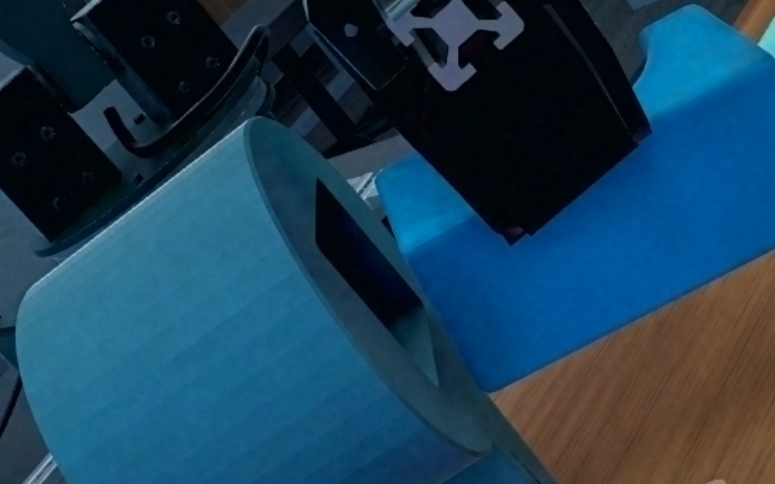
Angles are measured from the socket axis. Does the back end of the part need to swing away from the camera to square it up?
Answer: No

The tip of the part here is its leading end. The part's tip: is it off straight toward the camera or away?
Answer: Toward, by 8°.

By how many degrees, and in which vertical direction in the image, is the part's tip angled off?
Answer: 8° up

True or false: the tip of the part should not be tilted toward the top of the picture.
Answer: True

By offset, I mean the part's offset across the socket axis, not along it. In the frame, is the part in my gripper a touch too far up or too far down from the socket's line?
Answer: down

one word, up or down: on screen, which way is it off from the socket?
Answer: down

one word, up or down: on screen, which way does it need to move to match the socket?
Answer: up
